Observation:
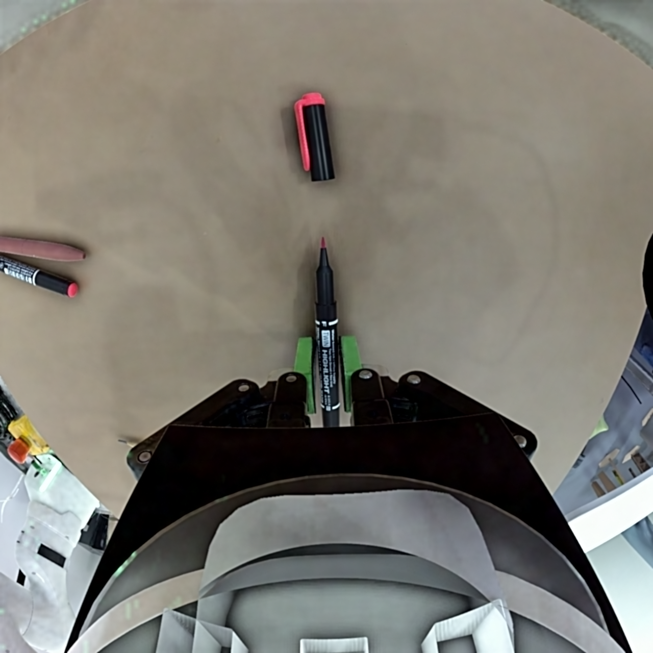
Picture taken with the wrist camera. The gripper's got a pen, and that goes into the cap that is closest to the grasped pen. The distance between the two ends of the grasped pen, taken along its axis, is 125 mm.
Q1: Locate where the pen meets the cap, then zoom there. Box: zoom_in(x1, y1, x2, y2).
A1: zoom_in(230, 130, 400, 300)
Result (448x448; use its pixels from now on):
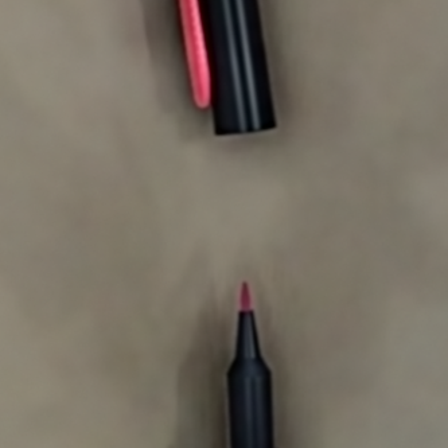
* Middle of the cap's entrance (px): (245, 131)
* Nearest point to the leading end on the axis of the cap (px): (265, 276)
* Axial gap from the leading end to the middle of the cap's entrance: 25.9 mm
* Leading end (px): (244, 281)
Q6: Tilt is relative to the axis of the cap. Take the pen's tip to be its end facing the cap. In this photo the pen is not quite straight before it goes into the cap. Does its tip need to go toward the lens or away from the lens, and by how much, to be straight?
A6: Toward the lens, 7°
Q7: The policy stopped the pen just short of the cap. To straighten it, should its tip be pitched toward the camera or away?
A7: Its tip should be pitched toward the camera.
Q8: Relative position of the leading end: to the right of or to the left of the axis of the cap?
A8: Left
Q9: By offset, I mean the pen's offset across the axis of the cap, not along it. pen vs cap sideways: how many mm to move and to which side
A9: 3.7 mm, right
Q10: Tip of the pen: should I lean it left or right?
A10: Left.
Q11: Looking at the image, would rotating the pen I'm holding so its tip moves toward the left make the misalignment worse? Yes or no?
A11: No
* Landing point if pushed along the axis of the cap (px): (223, 135)
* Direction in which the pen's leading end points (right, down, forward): [-0.04, -0.92, -0.38]
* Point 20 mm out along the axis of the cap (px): (261, 244)
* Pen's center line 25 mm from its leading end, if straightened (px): (262, 412)
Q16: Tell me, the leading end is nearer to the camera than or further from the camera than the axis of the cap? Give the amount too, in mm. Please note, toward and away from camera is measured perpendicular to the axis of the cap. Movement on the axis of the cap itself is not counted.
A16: Hard to tell from this view: somewhere between 4.0 mm nearer and 11.0 mm further. I'd look again from closer, or from another side.
